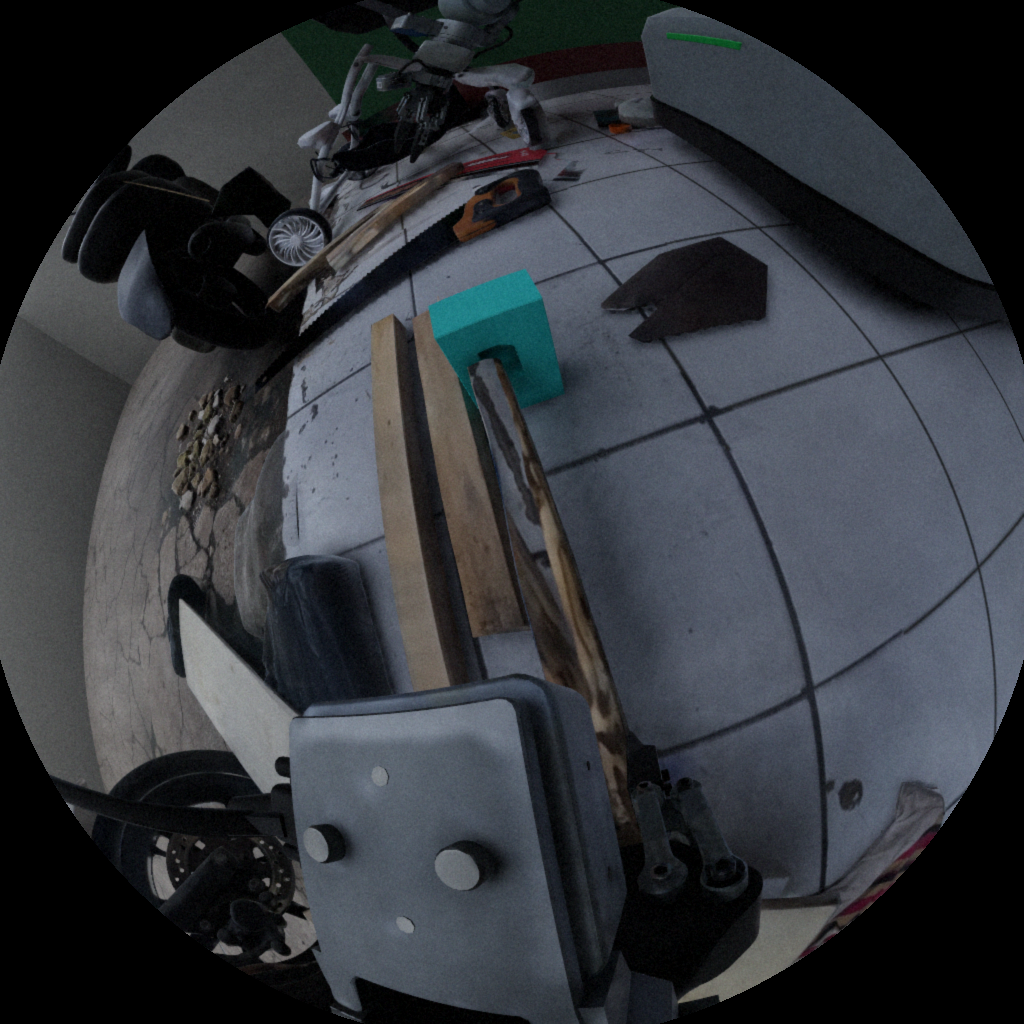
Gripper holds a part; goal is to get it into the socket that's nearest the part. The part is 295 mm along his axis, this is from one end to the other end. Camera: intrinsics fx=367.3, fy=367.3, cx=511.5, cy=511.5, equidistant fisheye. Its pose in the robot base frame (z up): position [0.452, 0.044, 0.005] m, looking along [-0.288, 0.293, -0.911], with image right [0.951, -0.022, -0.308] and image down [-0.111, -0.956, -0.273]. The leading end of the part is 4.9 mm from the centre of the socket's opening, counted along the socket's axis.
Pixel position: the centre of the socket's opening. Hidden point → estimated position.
(501, 365)
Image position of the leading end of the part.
(489, 375)
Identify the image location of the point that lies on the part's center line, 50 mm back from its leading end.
(510, 440)
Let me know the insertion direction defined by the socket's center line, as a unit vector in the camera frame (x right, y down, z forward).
[-0.25, -0.90, 0.35]
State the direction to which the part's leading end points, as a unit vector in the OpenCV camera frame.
[-0.27, -0.91, 0.31]
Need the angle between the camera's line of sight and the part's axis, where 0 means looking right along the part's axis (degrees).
51°
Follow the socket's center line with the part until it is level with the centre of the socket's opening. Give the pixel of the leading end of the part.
(487, 370)
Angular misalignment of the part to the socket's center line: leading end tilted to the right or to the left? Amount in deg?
0°
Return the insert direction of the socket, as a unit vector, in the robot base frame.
[-0.24, 0.97, 0.00]
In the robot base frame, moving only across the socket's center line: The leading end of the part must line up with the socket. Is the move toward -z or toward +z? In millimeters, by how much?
-z, 0.9 mm
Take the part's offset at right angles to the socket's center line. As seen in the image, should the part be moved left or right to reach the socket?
Right
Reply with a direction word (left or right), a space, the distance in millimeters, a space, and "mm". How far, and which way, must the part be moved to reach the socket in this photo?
right 9.4 mm
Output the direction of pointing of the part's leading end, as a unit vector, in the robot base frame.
[-0.24, 0.97, 0.05]
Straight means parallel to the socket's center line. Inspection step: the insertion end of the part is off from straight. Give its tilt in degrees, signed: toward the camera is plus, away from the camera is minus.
3°
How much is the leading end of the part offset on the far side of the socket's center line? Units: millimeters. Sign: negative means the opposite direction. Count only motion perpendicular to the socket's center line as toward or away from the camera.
0.5
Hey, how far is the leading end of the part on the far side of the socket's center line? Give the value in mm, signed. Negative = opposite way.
0.5
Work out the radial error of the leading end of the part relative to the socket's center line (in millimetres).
9.4 mm
